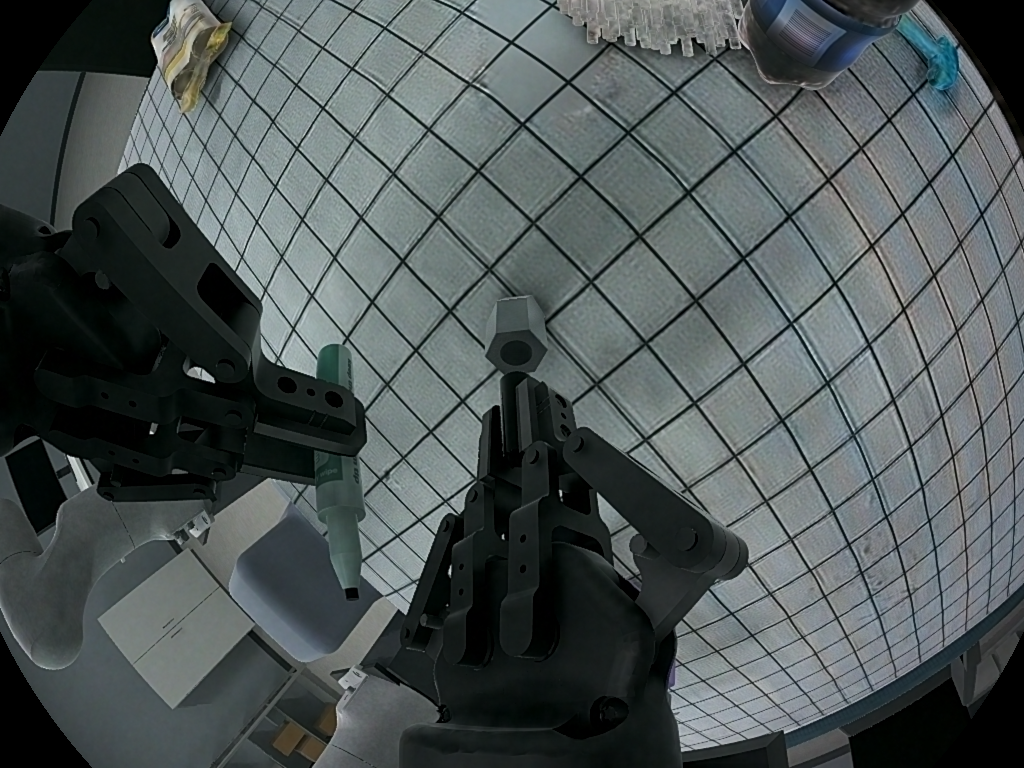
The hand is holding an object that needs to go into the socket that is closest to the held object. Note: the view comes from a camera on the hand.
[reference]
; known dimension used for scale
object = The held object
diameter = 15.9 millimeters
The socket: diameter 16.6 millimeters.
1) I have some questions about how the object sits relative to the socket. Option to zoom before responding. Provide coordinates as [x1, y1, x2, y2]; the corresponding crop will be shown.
[390, 300, 610, 520]
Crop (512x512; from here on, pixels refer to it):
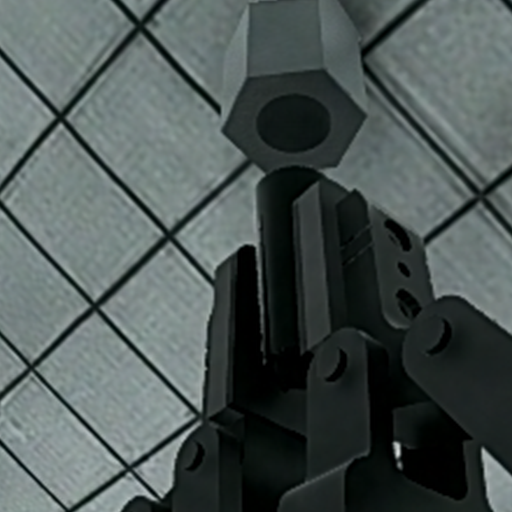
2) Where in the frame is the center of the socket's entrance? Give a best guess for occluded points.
(293, 124)
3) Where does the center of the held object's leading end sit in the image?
(293, 194)
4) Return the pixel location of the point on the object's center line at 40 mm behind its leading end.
(305, 360)
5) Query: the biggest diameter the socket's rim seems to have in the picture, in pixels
76 px
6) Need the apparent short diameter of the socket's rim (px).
59 px
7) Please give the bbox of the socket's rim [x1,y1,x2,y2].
[255, 93, 331, 153]
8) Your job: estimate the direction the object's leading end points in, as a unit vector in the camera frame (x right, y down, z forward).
[-0.04, -0.69, 0.72]
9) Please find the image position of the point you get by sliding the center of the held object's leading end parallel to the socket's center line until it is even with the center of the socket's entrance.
(291, 116)
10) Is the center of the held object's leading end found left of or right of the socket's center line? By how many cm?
left, 0.05 cm
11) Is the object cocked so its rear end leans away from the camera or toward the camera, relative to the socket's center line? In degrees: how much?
away, 0.7°
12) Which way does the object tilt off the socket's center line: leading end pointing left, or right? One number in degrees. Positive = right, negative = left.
-1.4
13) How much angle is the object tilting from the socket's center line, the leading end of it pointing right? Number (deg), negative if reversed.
-1.4
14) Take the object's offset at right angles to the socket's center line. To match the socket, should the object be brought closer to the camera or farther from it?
Farther
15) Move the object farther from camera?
Yes
